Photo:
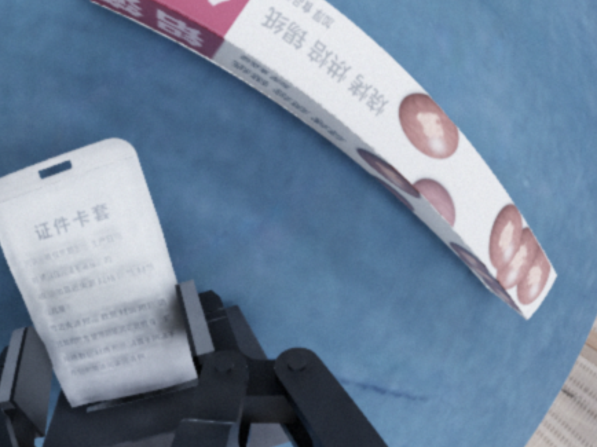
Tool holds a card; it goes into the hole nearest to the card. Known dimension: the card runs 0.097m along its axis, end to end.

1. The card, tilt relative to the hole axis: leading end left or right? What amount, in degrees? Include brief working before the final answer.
Leading end at (136, 393)
50 mm back along its center line: (93, 282)
If it were straight, that would be at (91, 283)
The difference has a component of 2.1 px right
At about 2.76 px/mm, that's 2.1 / 2.76 = 0.8 mm
Its rear end leans asin(0.8 / 50) = 1° that way, so its leading end points left
Answer: left, 1 deg
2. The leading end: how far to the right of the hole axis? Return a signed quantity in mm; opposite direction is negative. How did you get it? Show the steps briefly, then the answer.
Leading end at (136, 393), hole at (161, 390)
Gap along the axis ≈ 2.9 mm
Pushed straight in, it lands at (138, 399)
Its miss has a component of 25.0 px left
Scale that way ≈ 2.44 px/mm
Offset = 25.0 / 2.44 = 10.2 mm
Answer: -10.2
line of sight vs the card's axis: 58 deg
